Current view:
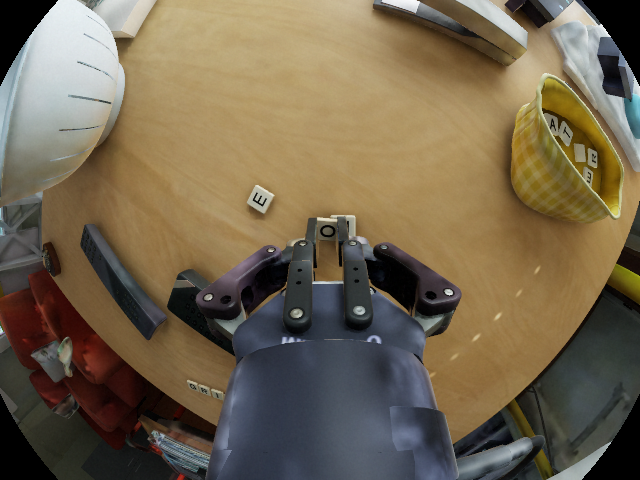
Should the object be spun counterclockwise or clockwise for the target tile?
Counterclockwise

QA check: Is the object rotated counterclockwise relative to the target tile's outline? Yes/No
No

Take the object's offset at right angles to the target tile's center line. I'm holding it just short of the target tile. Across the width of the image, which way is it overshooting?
To the left.

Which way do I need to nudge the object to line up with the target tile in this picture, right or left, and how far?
Right, 12.4 mm

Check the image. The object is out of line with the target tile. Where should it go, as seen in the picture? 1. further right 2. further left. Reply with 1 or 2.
1

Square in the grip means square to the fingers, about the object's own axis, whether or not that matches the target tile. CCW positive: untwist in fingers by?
+7°

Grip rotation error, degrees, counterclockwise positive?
-7°
